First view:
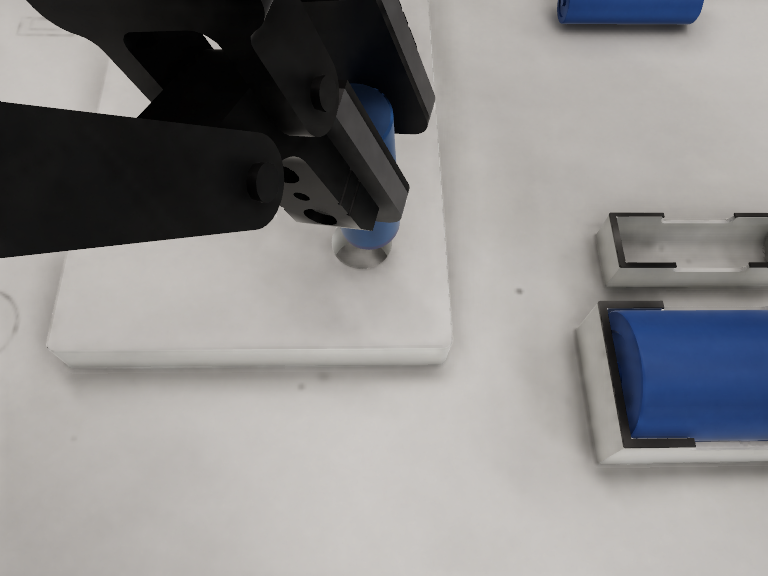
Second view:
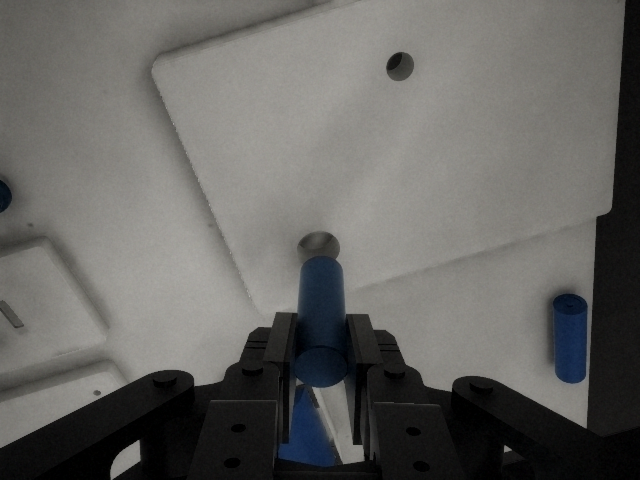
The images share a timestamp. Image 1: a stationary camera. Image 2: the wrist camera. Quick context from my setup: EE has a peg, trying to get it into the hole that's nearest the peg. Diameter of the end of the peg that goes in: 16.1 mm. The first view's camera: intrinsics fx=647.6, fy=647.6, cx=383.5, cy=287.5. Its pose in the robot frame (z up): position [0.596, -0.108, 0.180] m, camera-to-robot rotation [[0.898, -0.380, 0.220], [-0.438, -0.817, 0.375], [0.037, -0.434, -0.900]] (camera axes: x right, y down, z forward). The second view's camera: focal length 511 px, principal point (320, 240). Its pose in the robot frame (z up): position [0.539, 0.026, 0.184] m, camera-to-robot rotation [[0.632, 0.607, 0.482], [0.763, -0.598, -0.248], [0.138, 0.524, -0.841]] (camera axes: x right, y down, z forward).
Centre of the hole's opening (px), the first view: (361, 242)
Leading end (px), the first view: (370, 222)
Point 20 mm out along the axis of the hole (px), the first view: (362, 203)
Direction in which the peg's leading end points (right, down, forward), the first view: [0.06, 0.32, 0.95]
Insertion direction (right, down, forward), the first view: [-0.04, 0.43, 0.90]
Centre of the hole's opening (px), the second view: (318, 250)
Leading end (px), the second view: (321, 273)
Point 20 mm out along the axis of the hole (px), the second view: (325, 280)
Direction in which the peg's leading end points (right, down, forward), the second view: [0.01, -0.47, 0.88]
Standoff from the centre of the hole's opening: 0.0124 m
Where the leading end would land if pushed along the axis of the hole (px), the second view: (317, 255)
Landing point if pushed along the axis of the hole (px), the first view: (369, 245)

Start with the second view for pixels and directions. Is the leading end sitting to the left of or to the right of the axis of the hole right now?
Left

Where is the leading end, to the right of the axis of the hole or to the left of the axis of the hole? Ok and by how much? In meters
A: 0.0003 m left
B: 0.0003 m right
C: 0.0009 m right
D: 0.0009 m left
D

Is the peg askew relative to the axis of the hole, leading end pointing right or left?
Right

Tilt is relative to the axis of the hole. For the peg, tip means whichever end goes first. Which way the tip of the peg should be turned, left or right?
It should be turned to the left.

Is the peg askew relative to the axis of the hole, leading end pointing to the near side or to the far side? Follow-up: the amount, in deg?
Far side, 5.3°

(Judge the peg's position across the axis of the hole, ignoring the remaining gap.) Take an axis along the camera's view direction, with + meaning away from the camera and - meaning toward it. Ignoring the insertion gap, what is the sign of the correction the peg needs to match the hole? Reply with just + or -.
-

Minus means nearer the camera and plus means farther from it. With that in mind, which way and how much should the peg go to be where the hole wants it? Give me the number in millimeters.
-2.2 mm
